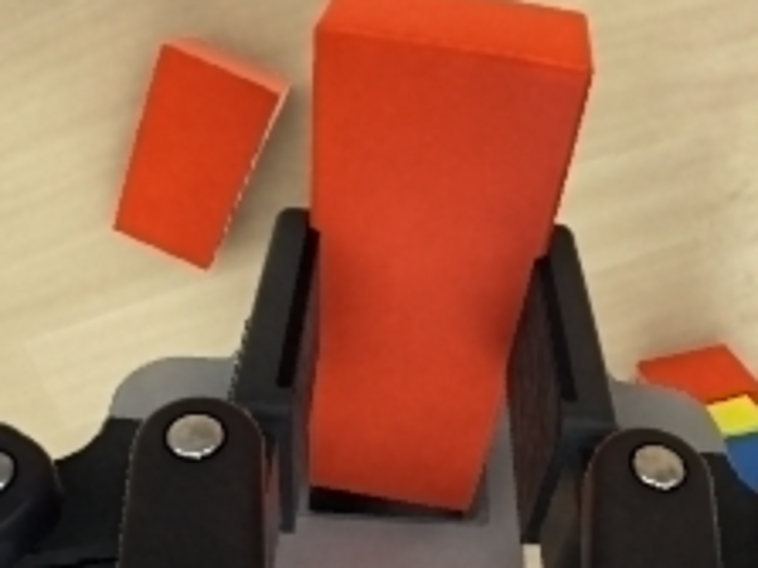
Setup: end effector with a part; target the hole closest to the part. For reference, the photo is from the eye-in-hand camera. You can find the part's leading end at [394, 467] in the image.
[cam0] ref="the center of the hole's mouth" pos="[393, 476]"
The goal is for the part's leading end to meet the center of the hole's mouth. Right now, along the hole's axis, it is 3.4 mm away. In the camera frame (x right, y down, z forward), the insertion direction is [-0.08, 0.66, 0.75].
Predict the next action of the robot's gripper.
Turn the part 8° counterclockwise, as seen from its rear end. Then slide it straight in.
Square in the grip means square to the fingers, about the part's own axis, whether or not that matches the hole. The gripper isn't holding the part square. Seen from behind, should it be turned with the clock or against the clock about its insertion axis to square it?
It should be turned against the clock.
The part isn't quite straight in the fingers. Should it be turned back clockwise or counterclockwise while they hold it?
It should be turned back counterclockwise, 7 degrees.
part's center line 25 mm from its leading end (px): [407, 383]
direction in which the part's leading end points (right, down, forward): [-0.06, 0.68, 0.73]
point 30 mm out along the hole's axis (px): [411, 381]
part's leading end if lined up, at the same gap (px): [395, 467]
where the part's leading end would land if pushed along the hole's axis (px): [392, 476]
